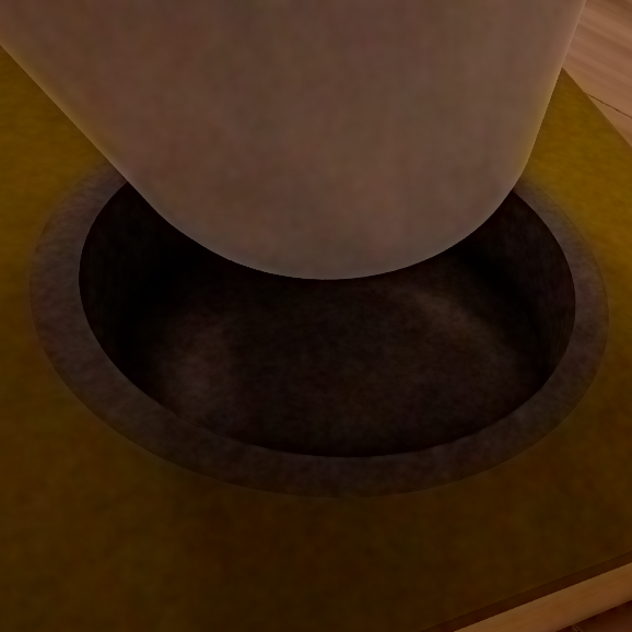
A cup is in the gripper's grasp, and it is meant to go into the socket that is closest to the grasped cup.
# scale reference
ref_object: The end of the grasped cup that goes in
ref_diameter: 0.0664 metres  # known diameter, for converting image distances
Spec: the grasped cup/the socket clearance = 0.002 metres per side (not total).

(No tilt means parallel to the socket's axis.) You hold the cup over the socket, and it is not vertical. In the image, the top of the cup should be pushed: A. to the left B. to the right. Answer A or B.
B

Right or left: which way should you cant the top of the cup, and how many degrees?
Right, 9 degrees

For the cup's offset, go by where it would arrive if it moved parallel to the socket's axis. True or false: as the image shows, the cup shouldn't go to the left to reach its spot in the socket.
True

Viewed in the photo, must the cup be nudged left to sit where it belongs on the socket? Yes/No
No

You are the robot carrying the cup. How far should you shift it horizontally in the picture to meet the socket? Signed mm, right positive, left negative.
+2.3 mm

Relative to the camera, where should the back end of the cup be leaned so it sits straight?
Away from the camera

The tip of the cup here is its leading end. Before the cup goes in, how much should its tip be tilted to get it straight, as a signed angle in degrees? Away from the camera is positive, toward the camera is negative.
-14°

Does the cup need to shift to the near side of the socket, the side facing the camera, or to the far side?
near
